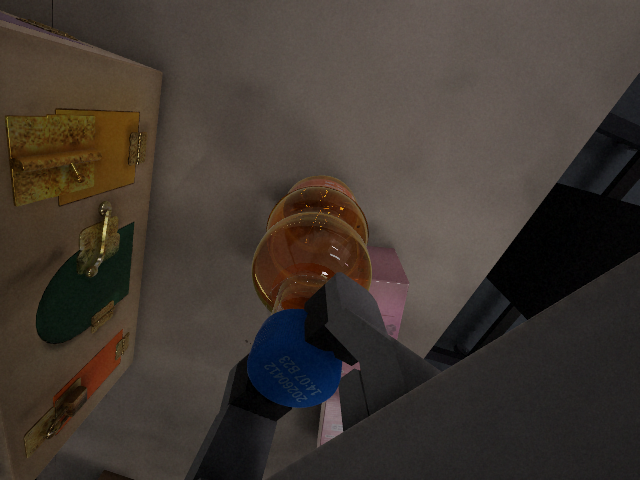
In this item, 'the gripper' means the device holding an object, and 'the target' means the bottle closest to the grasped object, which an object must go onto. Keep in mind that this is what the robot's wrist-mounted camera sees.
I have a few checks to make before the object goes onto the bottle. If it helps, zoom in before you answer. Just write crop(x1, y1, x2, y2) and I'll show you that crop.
crop(220, 230, 400, 410)
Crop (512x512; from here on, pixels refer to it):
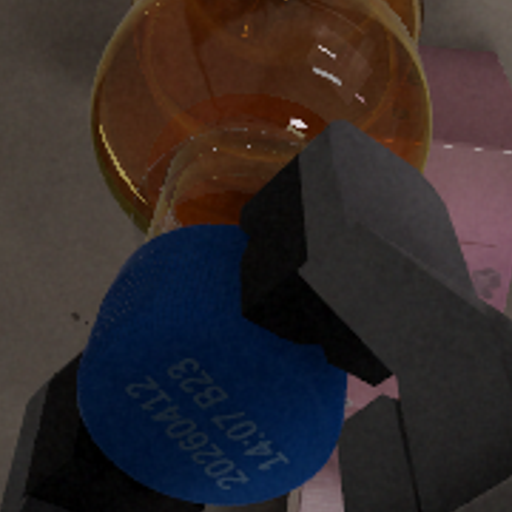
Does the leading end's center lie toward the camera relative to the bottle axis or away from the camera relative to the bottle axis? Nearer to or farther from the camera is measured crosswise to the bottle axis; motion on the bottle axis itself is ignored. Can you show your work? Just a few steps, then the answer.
Leading end at (228, 318), bottle at (242, 243)
Gap along the axis ≈ 15.9 mm
Pushed straight on, it lands at (242, 232)
Its miss has a component of 11.3 px toward the camera
Scale that way ≈ 5.96 px/mm
Offset = 11.3 / 5.96 = 1.9 mm
Answer: Toward
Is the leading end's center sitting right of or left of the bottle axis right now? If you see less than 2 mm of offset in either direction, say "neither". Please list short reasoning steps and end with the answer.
Leading end at (228, 318), bottle at (242, 243)
Gap along the axis ≈ 15.9 mm
Pushed straight on, it lands at (242, 232)
Its miss has a component of 1.9 px left
Scale that way ≈ 7.37 px/mm
Offset = 1.9 / 7.37 = 0.3 mm
Answer: neither
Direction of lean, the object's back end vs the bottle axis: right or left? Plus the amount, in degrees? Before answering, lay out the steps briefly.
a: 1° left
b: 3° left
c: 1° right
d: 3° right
Leading end at (228, 318)
10 mm back along its center line: (212, 387)
If it were straight, that would be at (218, 388)
The difference has a component of 5.4 px left
At about 9.51 px/mm, that's 5.4 / 9.51 = 0.6 mm
Its back end leans asin(0.6 / 10) = 3° that way, so its leading end points right
Answer: b
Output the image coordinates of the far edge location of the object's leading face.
(216, 403)
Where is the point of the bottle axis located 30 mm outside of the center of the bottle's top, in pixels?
(213, 434)
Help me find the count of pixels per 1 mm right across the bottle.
7.3
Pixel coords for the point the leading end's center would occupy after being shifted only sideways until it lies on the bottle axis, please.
(229, 331)
